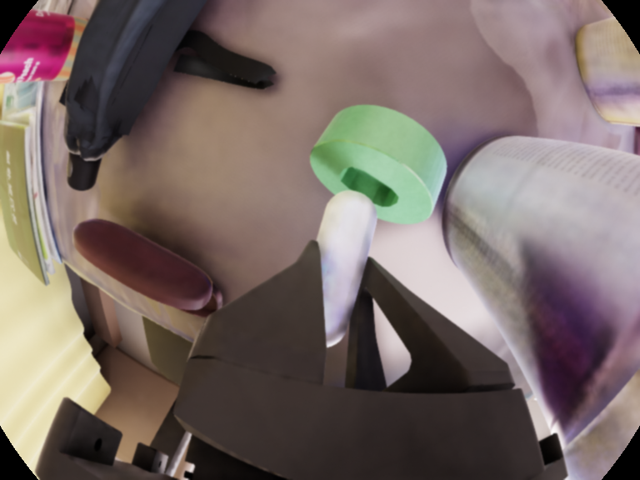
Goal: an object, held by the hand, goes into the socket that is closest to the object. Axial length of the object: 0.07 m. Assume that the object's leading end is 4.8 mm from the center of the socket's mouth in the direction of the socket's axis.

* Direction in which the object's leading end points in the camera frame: [0.27, -0.96, 0.10]
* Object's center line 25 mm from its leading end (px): [342, 247]
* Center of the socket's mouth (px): [368, 188]
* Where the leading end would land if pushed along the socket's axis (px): [361, 185]
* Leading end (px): [356, 193]
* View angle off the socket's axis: 64°
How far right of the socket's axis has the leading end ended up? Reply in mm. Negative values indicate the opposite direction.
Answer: -3.6
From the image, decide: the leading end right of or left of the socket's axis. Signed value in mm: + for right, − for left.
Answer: -3.6
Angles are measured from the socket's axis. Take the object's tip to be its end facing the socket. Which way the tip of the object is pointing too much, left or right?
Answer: It points too much to the left.
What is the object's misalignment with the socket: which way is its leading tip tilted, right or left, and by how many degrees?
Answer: Left, 13 degrees
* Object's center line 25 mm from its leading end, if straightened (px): [330, 241]
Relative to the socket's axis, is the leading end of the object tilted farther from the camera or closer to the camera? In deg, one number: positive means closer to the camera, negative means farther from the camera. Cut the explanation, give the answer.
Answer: 6
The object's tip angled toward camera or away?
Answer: toward
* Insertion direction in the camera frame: [0.47, -0.86, 0.19]
